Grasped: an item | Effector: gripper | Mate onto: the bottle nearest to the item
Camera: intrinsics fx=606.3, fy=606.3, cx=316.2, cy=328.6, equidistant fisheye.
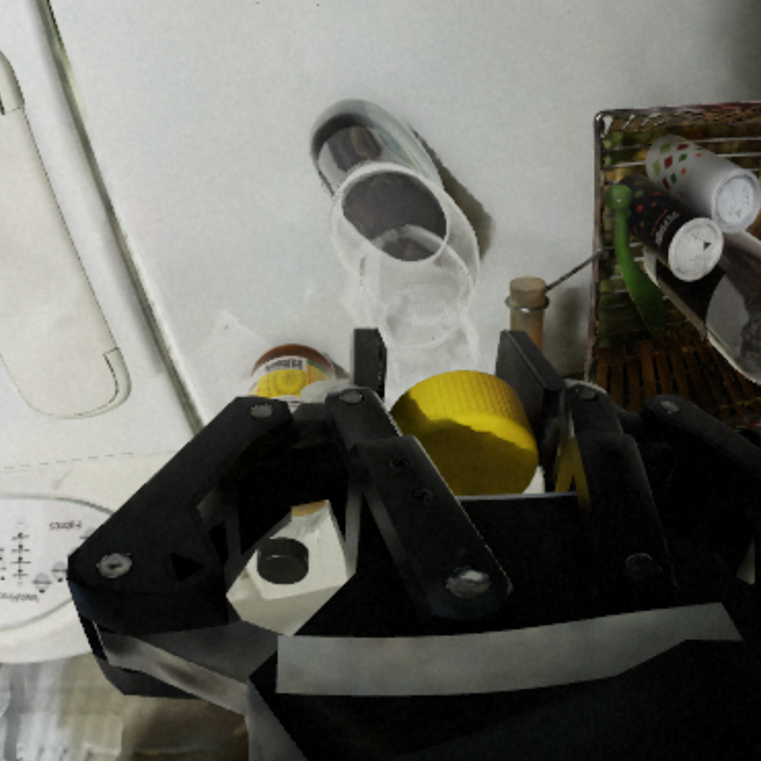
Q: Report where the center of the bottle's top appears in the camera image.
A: (437, 360)

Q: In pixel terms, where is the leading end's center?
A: (454, 428)

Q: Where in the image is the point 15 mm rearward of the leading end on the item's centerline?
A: (465, 471)

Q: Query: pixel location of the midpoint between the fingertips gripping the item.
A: (437, 358)

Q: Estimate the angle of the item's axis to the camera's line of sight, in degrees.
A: 41.9 degrees

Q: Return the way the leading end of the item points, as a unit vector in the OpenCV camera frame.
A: [0.01, -0.51, 0.86]

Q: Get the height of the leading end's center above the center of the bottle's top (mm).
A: 42 mm

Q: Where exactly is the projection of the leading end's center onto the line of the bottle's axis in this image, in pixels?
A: (464, 454)

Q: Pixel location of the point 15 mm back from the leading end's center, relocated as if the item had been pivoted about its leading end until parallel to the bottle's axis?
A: (466, 471)

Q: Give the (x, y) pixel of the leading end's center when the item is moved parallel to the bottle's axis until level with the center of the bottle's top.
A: (428, 336)

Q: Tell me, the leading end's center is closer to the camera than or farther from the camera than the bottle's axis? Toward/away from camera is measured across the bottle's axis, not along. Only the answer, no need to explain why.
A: closer

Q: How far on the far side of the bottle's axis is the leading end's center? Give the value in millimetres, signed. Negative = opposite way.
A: -10
